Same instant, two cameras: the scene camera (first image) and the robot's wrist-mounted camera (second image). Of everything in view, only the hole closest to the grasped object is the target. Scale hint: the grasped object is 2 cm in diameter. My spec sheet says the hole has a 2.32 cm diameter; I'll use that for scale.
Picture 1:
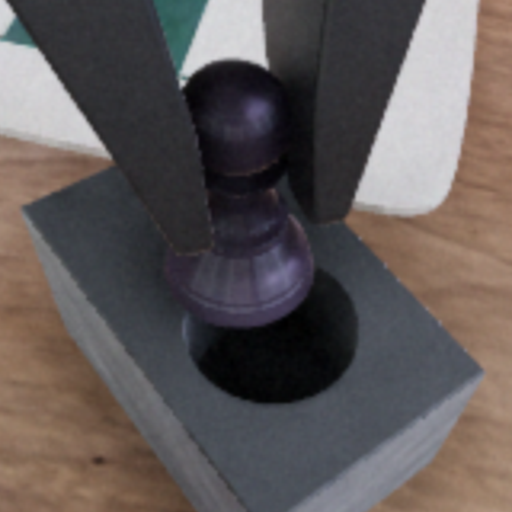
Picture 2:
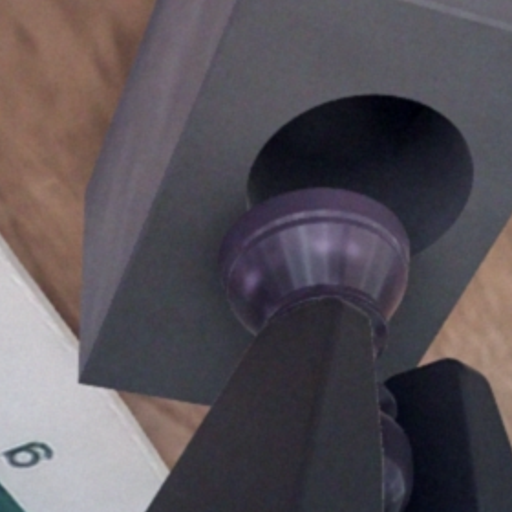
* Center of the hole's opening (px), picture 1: [272, 324]
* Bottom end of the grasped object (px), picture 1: [240, 268]
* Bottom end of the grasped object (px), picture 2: [313, 257]
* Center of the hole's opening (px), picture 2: [360, 188]
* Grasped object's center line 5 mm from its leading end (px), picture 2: [318, 293]
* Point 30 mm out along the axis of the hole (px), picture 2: [420, 427]
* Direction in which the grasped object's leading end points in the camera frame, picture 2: [-0.07, -0.61, 0.79]
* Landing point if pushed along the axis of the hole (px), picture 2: [312, 252]
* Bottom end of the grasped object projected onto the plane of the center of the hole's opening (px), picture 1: [240, 271]

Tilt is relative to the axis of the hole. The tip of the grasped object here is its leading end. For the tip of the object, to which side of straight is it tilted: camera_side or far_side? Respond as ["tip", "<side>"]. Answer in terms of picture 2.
["tip", "camera_side"]

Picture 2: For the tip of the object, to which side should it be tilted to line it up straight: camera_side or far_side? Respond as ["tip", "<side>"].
["tip", "far_side"]

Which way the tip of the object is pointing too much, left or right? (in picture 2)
It points too much to the right.

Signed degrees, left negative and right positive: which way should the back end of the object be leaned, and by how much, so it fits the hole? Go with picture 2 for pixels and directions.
+2.1°

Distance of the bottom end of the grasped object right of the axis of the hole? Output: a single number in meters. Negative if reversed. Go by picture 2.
-0.0062

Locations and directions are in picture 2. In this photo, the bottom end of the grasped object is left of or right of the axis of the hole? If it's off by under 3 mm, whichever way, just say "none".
Left

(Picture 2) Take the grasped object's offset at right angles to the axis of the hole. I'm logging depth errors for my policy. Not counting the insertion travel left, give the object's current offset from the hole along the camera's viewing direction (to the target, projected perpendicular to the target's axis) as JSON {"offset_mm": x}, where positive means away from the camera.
{"offset_mm": 7.3}
